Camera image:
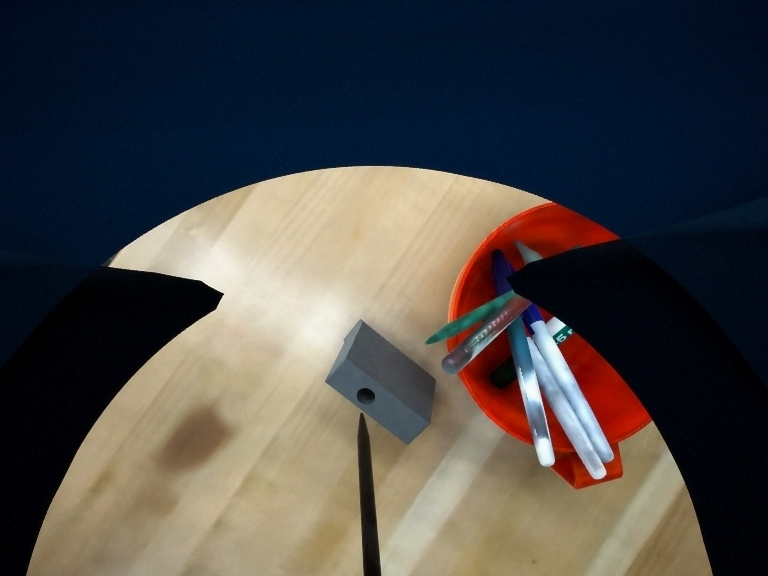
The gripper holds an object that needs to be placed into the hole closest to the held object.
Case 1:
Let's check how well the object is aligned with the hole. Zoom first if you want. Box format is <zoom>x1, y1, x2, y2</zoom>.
<zoom>300, 350, 410, 460</zoom>
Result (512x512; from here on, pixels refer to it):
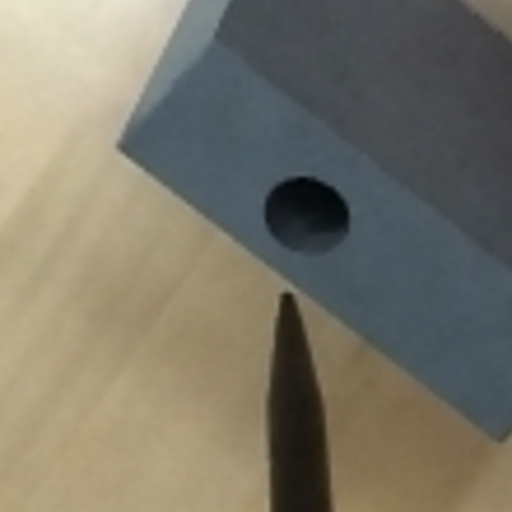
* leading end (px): (287, 297)
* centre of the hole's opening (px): (306, 216)
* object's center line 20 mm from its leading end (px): (294, 406)
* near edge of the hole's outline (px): (319, 180)
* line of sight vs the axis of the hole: 34 deg
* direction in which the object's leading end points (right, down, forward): [-0.08, -0.35, 0.93]
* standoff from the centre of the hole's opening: 2.13 cm
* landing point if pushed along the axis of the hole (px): (322, 195)

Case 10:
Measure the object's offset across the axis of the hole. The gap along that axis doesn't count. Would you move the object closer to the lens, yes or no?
No

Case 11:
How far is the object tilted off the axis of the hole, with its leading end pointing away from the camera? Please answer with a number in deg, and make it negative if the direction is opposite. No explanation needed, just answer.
4

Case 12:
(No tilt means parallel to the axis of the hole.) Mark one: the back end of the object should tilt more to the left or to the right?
left

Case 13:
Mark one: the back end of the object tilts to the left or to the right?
right
